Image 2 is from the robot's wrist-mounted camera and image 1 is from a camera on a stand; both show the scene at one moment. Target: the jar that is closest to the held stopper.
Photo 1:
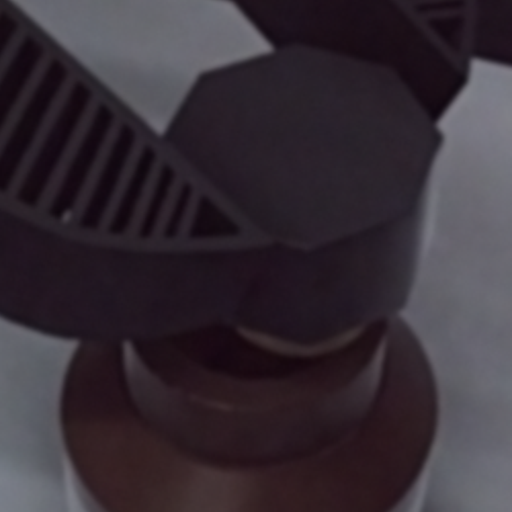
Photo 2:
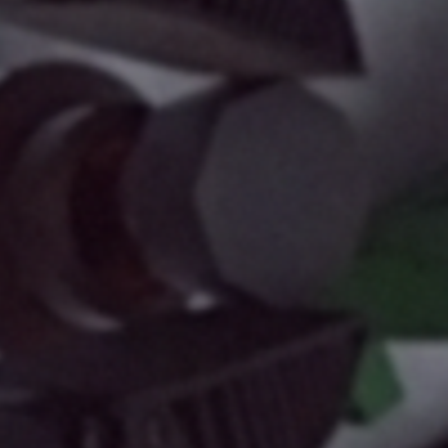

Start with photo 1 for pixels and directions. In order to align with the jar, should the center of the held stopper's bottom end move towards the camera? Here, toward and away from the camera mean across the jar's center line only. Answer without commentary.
no

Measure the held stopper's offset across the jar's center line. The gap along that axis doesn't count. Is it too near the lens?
Yes

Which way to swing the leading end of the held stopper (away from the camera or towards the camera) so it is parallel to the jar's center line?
towards

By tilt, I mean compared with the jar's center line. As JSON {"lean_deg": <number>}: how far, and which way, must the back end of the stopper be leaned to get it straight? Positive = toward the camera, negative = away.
{"lean_deg": -2.9}

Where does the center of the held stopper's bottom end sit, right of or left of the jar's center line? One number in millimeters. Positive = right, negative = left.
5.6

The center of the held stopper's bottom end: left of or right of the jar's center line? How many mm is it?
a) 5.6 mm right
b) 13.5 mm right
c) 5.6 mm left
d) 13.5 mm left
a

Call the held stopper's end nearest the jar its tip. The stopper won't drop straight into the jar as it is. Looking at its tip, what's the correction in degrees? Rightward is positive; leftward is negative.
-2.9°

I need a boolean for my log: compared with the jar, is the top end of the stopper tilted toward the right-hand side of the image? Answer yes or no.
no
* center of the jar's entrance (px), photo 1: [257, 301]
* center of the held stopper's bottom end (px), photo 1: [301, 295]
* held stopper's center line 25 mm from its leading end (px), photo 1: [302, 162]
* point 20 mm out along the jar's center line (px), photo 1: [262, 192]
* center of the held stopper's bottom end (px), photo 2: [170, 192]
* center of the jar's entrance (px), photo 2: [136, 212]
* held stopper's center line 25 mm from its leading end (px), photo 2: [270, 193]
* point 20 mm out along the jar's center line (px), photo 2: [212, 205]
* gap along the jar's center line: 2.6 mm
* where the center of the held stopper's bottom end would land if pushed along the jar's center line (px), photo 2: [161, 193]
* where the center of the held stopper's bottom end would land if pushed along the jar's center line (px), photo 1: [300, 308]
